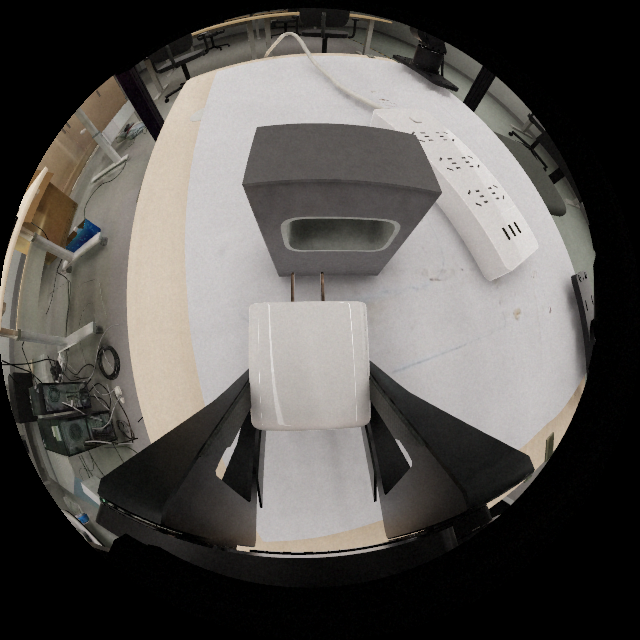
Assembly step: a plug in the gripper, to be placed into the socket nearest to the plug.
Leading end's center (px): (307, 272)
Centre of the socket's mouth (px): (340, 236)
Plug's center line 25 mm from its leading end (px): (308, 327)
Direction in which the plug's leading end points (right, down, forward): [-0.03, -0.98, 0.18]
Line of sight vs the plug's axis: 68°
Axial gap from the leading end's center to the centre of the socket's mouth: 17.8 mm
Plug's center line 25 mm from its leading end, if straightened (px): (308, 327)
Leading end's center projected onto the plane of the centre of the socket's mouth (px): (306, 238)
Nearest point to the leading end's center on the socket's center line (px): (342, 270)
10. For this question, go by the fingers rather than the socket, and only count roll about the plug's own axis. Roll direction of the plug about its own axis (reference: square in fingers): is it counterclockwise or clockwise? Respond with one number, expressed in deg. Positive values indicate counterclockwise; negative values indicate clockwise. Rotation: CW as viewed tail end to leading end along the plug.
-1
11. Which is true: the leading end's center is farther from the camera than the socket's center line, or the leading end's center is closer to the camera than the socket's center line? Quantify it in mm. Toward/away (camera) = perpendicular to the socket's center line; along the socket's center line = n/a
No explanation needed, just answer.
1.0 mm farther
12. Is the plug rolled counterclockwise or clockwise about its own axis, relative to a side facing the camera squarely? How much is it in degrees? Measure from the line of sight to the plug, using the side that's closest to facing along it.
1° clockwise
